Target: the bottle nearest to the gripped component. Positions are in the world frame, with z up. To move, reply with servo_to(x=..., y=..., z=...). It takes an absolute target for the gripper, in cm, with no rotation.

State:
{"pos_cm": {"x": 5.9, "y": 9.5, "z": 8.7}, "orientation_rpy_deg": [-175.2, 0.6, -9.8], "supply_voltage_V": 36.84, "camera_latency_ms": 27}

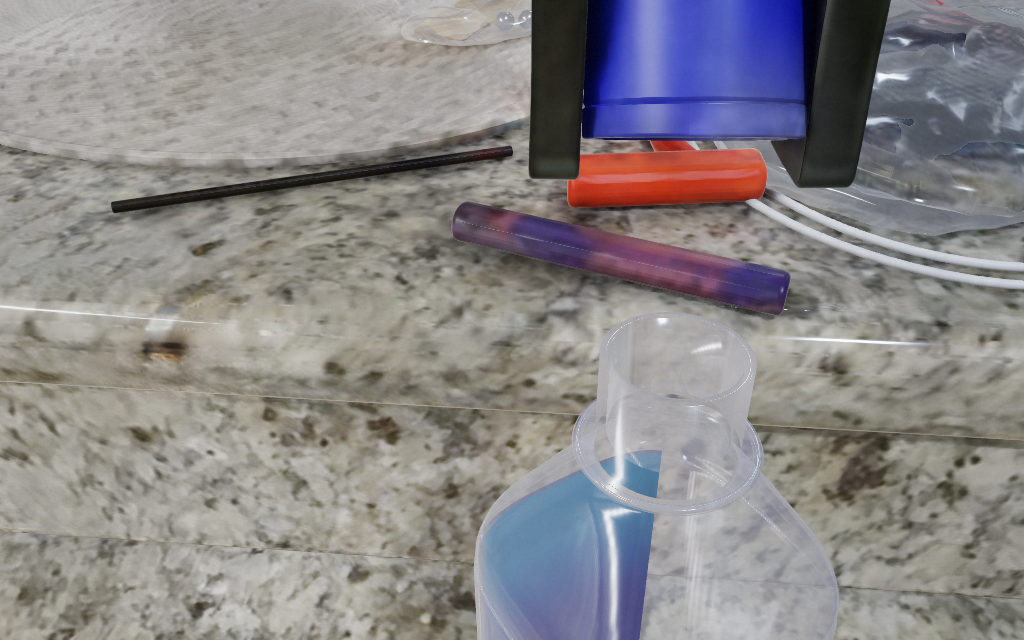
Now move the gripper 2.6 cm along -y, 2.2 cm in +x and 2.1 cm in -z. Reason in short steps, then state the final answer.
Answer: Now at {"x": 5.9, "y": 9.5, "z": 8.7}
Move by {"x": 2.2, "y": -2.6, "z": -2.1}
x: 5.9 + 2.2 = 8.1
y: 9.5 - 2.6 = 6.9
z: 8.7 - 2.1 = 6.6
Answer: servo_to(x=8.1, y=6.9, z=6.6)
